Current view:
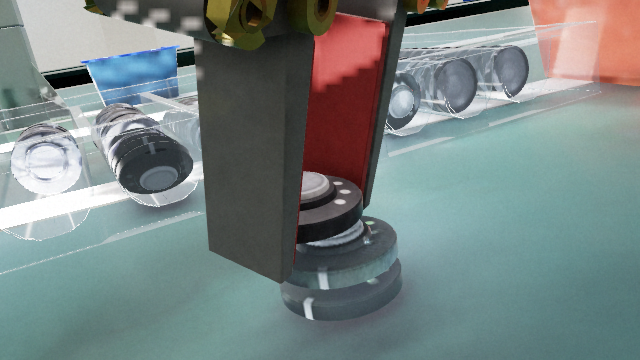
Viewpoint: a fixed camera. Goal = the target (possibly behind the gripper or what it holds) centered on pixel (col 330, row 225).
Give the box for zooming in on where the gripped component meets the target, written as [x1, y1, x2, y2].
[200, 120, 440, 360]
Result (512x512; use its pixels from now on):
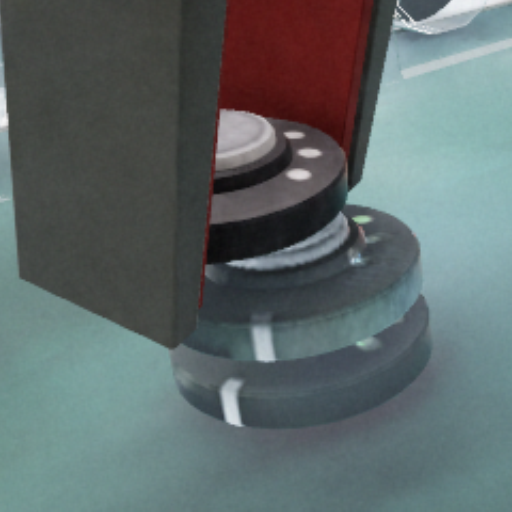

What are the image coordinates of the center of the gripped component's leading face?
(212, 199)

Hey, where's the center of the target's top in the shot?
(279, 224)

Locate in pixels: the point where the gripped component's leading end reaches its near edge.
(218, 265)

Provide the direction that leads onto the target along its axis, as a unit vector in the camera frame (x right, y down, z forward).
[0.15, 0.94, 0.31]

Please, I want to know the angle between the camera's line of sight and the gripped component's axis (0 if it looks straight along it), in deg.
64.7

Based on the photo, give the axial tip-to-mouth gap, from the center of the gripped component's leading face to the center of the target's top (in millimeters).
4.2

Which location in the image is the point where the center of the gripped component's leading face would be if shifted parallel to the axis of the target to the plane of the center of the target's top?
(217, 227)

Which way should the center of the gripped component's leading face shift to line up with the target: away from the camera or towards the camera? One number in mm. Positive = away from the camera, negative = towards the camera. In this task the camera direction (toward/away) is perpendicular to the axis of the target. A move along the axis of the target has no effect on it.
-2.4

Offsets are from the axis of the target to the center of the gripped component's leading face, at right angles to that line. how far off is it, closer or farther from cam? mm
farther, 2.4 mm

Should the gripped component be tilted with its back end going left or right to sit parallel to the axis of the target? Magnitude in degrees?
4.1° left

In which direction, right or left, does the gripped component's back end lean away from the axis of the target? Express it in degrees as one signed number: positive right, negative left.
4.1

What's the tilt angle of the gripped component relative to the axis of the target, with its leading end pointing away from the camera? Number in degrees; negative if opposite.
3.6
